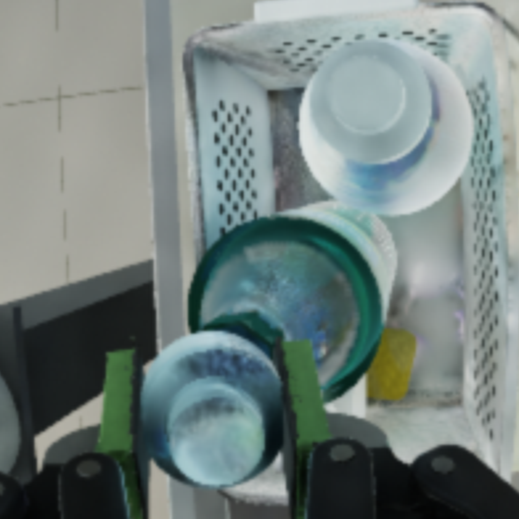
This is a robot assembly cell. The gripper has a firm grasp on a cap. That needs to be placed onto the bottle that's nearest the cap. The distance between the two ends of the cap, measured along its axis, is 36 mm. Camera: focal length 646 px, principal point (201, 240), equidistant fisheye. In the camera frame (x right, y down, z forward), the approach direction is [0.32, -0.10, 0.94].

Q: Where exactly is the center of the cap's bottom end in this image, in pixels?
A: (211, 398)

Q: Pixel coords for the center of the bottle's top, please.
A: (231, 368)

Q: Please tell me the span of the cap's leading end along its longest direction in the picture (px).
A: 138

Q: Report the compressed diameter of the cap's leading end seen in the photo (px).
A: 132

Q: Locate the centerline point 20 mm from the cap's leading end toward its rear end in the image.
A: (214, 421)

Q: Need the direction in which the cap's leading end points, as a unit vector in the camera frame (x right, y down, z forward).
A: [-0.01, -0.01, 1.00]

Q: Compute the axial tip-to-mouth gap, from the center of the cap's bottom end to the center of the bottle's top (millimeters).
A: 29

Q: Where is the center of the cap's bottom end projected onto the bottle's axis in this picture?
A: (198, 399)

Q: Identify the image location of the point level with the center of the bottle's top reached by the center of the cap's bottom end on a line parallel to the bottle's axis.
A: (242, 366)

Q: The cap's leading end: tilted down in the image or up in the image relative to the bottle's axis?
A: down

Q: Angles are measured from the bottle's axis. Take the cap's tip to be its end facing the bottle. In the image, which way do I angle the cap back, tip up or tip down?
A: Tip up

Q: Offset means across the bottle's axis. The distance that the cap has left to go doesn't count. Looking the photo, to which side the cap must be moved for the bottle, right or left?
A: Left

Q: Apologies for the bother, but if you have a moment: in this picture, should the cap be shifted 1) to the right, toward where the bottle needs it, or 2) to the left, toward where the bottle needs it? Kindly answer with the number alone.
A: 2

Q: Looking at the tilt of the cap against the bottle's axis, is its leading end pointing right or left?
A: left
